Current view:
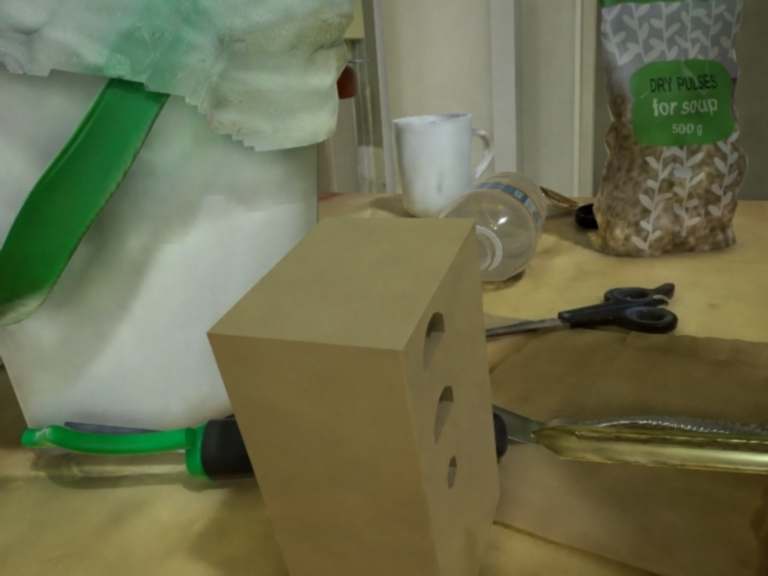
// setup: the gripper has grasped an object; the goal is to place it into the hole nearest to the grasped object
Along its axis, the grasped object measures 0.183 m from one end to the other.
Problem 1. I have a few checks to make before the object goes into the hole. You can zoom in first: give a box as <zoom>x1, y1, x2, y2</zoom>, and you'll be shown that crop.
<zoom>350, 220, 680, 550</zoom>
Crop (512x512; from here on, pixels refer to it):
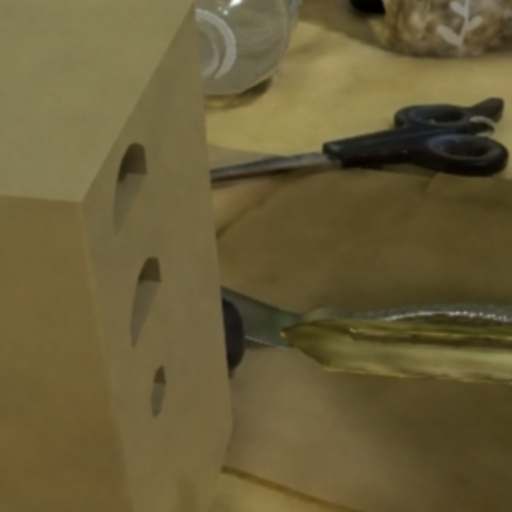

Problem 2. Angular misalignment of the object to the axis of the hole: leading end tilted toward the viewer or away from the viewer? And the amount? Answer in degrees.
2° away

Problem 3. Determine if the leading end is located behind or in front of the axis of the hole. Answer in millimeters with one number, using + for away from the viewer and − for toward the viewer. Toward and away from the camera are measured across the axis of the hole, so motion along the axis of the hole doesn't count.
1.5

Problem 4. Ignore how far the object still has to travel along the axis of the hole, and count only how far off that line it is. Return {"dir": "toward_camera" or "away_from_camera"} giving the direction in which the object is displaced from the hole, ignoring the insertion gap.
{"dir": "away_from_camera"}

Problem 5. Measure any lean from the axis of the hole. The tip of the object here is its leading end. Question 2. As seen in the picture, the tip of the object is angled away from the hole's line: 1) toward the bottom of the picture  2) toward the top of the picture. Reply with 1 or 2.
1

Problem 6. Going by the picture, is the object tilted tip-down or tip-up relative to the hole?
tip-down
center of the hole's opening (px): (144, 292)
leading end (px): (281, 332)
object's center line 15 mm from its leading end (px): (394, 343)
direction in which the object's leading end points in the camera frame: [-0.92, -0.01, 0.40]
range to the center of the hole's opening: 14.8 cm
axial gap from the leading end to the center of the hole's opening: 19.8 mm
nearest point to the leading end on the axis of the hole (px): (281, 309)
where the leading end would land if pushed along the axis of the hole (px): (145, 314)
